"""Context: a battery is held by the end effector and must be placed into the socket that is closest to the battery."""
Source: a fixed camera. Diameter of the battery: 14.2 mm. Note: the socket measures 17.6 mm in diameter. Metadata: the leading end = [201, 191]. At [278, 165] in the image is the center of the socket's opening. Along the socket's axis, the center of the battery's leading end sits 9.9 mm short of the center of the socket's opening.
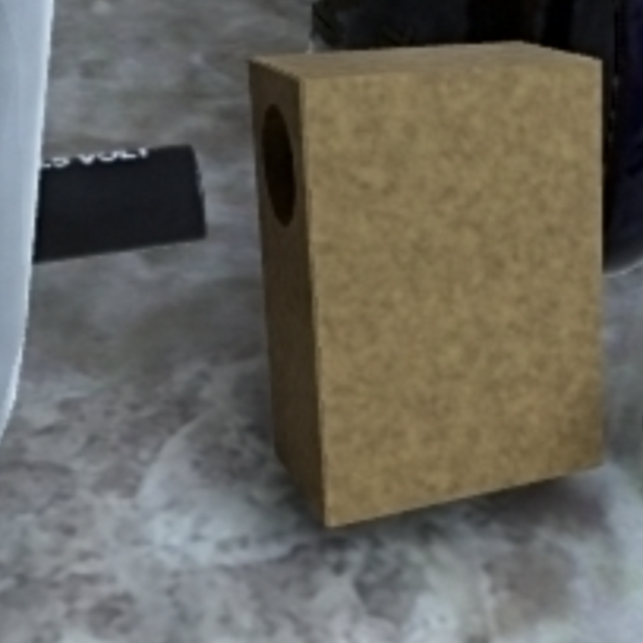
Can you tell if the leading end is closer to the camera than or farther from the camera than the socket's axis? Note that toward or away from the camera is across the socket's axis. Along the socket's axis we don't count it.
Farther
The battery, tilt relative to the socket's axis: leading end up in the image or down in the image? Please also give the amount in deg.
Up, 2°
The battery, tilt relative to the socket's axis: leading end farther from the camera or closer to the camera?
Closer
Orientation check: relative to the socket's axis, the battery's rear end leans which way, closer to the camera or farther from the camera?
Farther
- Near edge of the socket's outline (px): [293, 163]
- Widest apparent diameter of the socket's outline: 124 px
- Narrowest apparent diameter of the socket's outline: 30 px
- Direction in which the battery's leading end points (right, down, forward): [0.92, -0.14, 0.36]
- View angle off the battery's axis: 87°
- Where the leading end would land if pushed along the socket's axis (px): [272, 184]
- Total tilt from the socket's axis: 7°
